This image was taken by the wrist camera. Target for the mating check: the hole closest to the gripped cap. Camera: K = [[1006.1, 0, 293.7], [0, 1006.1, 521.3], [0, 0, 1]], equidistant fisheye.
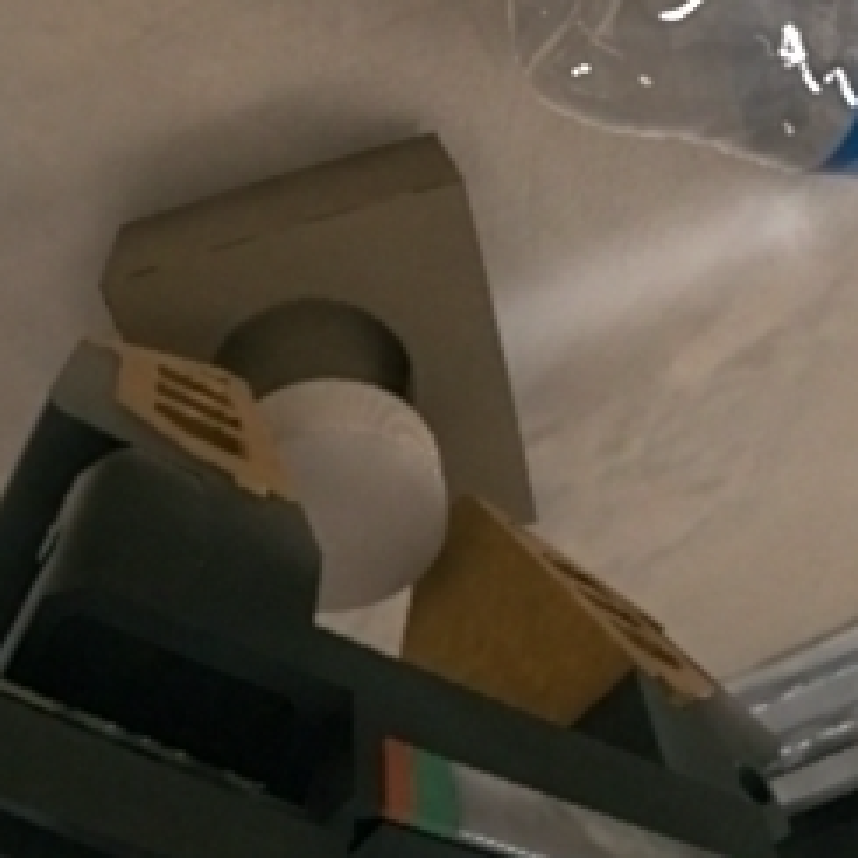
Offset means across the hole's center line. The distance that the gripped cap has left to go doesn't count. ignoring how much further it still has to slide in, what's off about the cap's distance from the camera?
it's too far
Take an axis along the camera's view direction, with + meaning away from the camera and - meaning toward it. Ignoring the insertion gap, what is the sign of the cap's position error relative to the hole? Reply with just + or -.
+
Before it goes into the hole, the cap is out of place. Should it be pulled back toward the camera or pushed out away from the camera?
Pulled back
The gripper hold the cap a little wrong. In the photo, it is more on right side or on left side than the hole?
Right side
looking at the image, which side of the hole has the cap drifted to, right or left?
right
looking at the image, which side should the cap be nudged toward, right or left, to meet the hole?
left
